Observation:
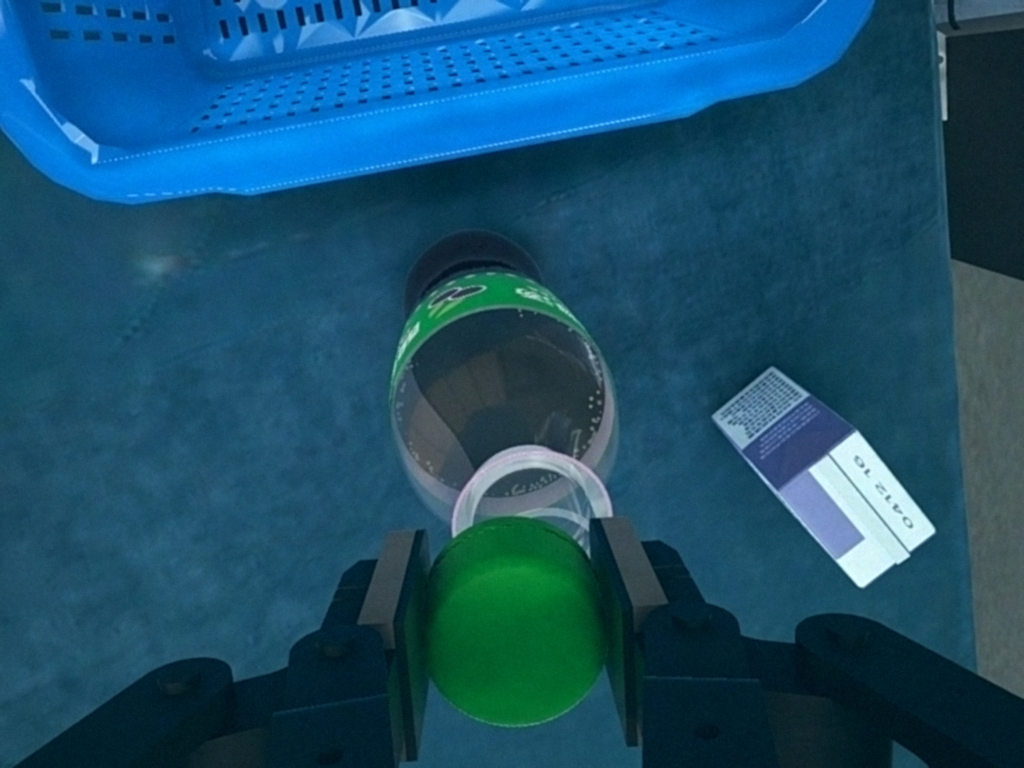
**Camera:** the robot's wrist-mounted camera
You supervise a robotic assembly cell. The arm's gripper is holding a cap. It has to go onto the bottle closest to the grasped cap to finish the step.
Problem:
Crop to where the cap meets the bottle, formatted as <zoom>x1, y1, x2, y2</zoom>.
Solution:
<zoom>270, 360, 650, 740</zoom>
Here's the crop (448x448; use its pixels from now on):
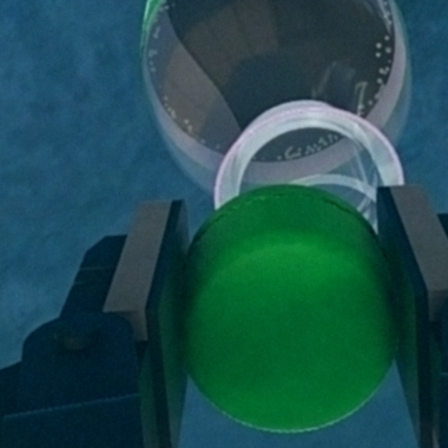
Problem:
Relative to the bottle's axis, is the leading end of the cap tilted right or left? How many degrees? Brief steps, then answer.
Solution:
Leading end at (285, 280)
10 mm back along its center line: (288, 313)
If it were straight, that would be at (292, 319)
The difference has a component of 3.3 px left
At about 7.19 px/mm, that's 3.3 / 7.19 = 0.5 mm
Its rear end leans asin(0.5 / 10) = 3° that way, so its leading end points right
Answer: right, 3°
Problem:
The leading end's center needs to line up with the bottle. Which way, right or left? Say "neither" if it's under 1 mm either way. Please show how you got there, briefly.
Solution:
Leading end at (285, 280), bottle at (322, 245)
Gap along the axis ≈ 9.0 mm
Pushed straight on, it lands at (279, 248)
Its miss has a component of 42.7 px left
Scale that way ≈ 6.35 px/mm
Offset = 42.7 / 6.35 = 6.7 mm
Answer: right
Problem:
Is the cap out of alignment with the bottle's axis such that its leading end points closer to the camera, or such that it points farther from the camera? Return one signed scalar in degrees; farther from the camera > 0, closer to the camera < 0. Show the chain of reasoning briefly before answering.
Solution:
If it were straight, the cap would be seen about 33° from end-on
It's seen about 27° from end-on
Its rear end leans 33 - 27 = 6° closer to the camera, so its leading end points farther from the camera
Answer: 6
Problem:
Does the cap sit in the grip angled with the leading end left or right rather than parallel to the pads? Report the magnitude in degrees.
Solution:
left, 1°
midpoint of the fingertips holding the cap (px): (286, 269)
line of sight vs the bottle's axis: 32°
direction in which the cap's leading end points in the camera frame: [-0.03, -0.22, 0.97]
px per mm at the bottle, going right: 6.3
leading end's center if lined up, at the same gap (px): (331, 276)
